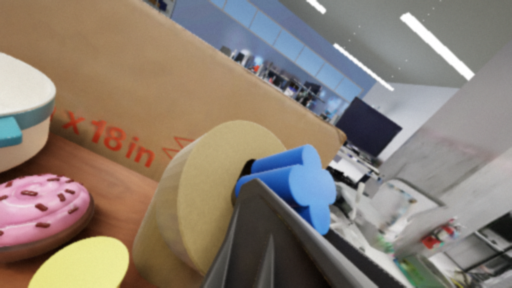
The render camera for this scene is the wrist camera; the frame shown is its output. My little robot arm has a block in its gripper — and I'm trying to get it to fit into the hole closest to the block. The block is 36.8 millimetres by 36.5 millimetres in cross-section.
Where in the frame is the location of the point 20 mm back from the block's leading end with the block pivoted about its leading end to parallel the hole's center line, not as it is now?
(285, 189)
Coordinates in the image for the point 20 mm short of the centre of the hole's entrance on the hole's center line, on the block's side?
(281, 190)
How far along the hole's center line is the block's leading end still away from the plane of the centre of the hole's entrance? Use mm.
3 mm
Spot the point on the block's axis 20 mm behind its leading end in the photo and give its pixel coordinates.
(285, 188)
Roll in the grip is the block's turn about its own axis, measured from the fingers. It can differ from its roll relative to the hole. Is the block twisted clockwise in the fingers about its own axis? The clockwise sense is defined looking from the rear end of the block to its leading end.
Yes
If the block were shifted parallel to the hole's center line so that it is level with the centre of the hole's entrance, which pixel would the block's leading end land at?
(258, 191)
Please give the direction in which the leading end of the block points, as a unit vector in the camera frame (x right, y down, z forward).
[-0.66, 0.28, 0.70]
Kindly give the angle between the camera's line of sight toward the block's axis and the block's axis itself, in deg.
43
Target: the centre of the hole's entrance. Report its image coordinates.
(258, 191)
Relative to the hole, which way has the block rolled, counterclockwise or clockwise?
Clockwise
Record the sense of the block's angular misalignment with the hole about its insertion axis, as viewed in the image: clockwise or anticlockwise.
clockwise
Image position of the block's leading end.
(262, 191)
